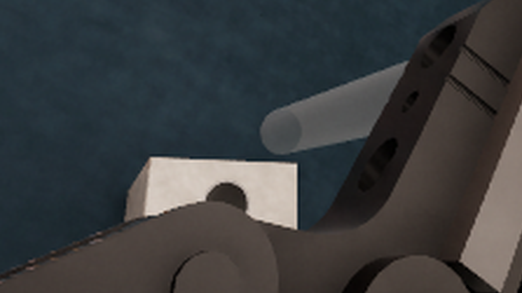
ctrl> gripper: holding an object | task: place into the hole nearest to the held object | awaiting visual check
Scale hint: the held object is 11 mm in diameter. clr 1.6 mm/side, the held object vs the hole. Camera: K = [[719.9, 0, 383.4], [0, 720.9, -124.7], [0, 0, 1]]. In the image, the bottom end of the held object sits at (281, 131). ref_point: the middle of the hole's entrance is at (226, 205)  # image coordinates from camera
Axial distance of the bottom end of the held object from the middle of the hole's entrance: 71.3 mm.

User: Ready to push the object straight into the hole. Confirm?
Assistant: No. Swing the object's back end 2.2 degrees to the left and 11.1 degrees toward the top of the picture, pivoting on its leading end. Shift the object 4.1 mm to the right and 2.5 mm toward the bottom of the picture. Then push it straight in.
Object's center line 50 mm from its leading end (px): (360, 108)
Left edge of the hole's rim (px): (204, 203)
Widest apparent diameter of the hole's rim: 47 px
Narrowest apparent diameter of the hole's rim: 43 px
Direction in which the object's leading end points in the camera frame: [-0.44, 0.38, 0.81]
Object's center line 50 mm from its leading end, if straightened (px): (354, 59)
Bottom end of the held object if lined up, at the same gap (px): (295, 143)
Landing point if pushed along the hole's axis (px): (215, 196)
